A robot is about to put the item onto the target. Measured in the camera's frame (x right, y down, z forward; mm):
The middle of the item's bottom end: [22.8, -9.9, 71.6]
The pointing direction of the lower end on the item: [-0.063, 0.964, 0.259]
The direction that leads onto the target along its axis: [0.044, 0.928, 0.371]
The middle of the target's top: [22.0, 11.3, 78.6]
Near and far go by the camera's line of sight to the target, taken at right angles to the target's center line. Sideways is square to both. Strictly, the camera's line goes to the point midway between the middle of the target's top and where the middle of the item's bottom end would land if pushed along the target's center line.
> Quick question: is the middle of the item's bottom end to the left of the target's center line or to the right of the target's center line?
Right

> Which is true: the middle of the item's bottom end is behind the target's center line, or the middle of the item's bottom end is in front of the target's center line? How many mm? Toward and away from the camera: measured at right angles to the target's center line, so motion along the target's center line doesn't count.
Behind, 1.8 mm

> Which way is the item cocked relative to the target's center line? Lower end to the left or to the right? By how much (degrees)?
Left, 4°

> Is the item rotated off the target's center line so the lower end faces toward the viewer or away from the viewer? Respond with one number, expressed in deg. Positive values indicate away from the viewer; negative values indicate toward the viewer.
-8
